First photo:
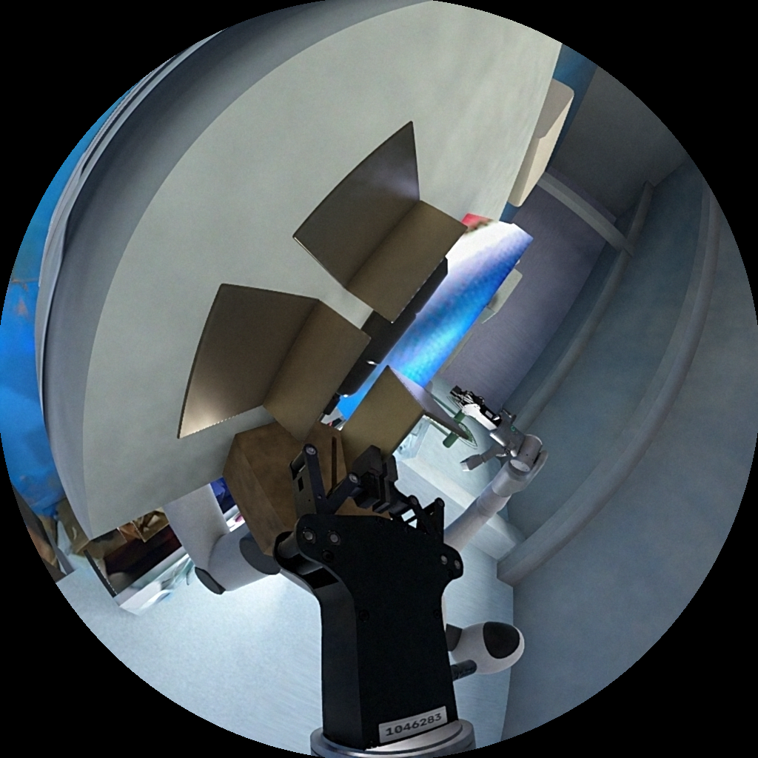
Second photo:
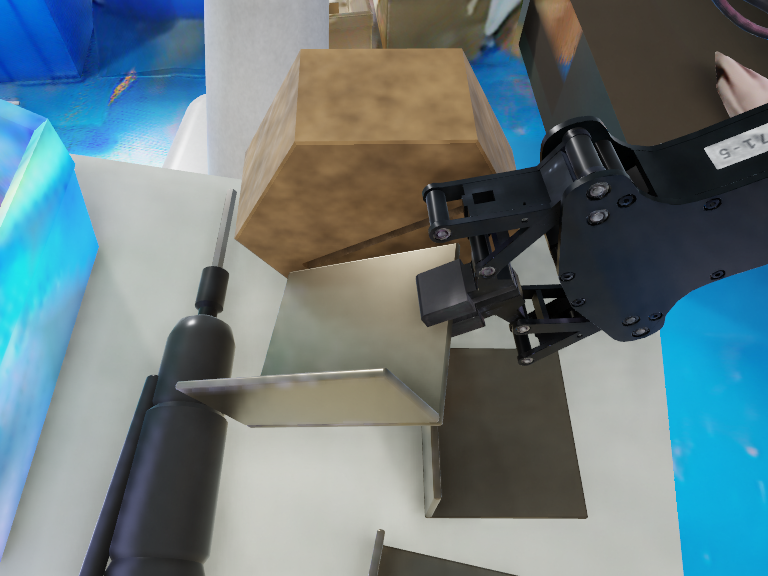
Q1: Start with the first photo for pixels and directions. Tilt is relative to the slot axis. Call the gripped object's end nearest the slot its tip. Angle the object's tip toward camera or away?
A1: away

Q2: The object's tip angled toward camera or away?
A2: toward

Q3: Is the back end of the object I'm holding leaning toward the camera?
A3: No.

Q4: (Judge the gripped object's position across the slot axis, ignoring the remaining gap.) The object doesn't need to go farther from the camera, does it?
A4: No, it doesn't.

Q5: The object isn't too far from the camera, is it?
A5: Yes, it is.

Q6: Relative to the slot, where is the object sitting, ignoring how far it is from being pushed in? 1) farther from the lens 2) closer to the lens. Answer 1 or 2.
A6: 1
